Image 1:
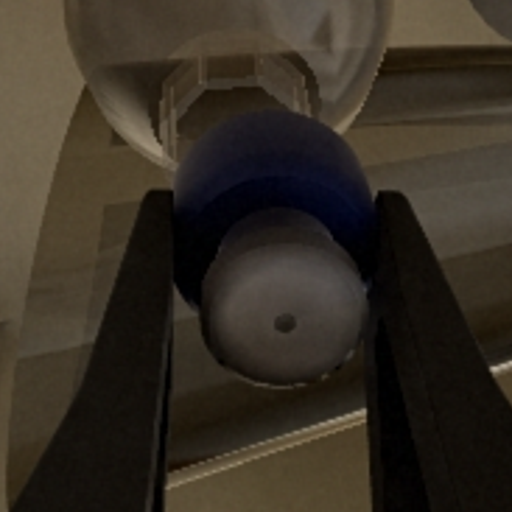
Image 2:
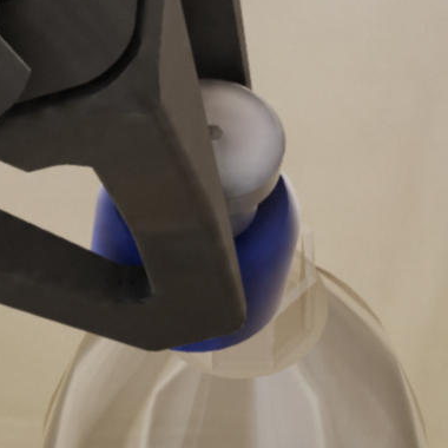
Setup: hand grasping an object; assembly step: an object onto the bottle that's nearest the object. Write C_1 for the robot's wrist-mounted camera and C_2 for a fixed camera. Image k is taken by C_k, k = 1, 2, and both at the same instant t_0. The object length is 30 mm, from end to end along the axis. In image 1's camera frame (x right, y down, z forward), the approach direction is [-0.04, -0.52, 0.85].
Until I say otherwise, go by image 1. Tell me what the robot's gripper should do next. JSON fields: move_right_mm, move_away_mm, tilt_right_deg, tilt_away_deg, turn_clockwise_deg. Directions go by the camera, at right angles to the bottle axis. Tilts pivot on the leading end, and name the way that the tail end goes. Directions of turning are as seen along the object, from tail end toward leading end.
{"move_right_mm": -3.6, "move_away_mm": -7.2, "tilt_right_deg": -1, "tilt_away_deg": 5, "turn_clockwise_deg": 0}
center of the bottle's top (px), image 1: (237, 146)
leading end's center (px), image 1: (269, 203)
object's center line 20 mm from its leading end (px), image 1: (279, 278)
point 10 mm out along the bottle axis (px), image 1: (239, 184)
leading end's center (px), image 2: (188, 267)
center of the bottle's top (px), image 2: (241, 257)
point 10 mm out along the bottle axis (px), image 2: (242, 214)
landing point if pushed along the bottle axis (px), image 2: (188, 281)
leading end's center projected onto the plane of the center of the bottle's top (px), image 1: (268, 191)
